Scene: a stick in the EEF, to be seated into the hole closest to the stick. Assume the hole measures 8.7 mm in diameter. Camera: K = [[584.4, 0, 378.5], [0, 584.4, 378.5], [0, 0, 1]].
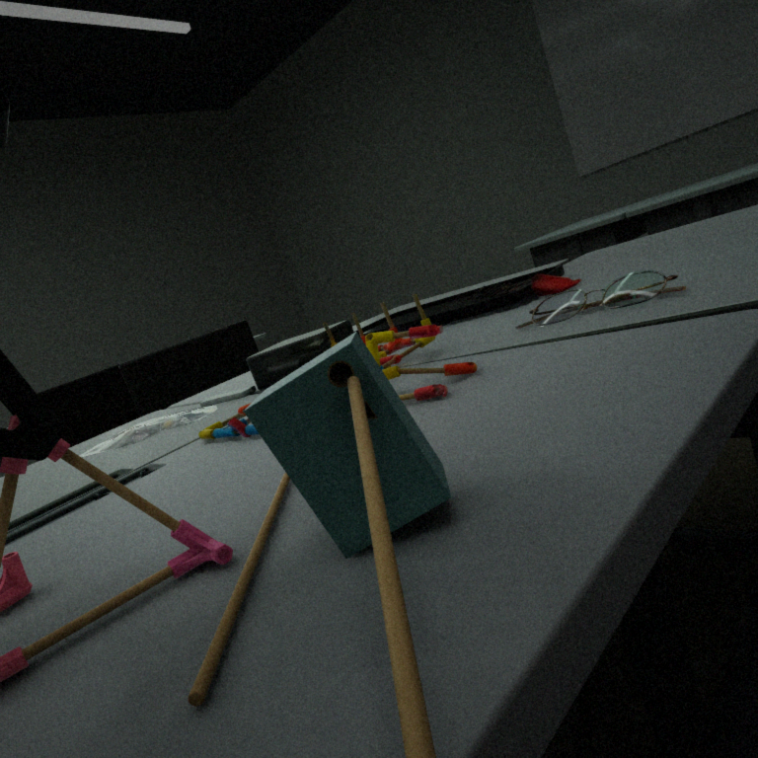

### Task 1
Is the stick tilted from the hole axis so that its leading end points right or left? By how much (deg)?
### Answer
7.6° left
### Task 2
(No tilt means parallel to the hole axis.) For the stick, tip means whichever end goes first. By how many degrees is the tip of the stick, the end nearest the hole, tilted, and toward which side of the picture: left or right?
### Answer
7.6° to the left
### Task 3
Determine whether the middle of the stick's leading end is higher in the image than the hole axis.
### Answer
no
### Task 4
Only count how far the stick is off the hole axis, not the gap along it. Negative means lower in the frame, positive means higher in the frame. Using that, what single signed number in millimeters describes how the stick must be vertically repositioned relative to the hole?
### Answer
+2.6 mm
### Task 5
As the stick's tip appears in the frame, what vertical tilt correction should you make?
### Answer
Tip tilted down
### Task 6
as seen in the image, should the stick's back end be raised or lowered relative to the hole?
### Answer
it should be raised.
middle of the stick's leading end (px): (353, 381)
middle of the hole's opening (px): (340, 374)
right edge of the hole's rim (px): (352, 374)
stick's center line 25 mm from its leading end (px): (359, 413)
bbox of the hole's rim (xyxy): [329, 362, 352, 385]
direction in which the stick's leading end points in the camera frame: [-0.12, -0.42, 0.90]
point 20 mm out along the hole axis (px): (335, 384)
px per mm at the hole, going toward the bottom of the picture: 2.6
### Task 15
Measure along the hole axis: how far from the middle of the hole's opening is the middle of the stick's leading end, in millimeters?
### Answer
Can't tell exactly from nearly end-on: about 0 to 20 mm. A look from the side would settle it.
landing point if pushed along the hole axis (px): (353, 381)
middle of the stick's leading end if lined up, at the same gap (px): (340, 374)
